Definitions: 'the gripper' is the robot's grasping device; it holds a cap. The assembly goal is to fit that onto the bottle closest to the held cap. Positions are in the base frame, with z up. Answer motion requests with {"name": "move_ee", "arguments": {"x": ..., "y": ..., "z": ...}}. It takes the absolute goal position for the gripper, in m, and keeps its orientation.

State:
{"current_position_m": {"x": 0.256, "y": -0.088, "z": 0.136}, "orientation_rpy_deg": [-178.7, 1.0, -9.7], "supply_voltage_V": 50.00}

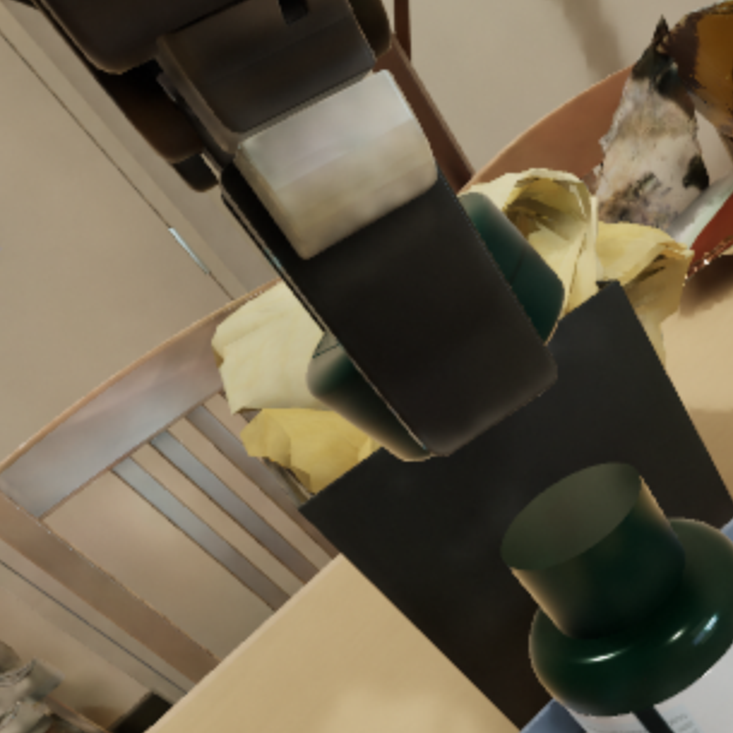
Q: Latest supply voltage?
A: 50.00 V

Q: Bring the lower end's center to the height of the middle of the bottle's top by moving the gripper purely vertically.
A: {"name": "move_ee", "arguments": {"x": 0.256, "y": -0.088, "z": 0.105}}
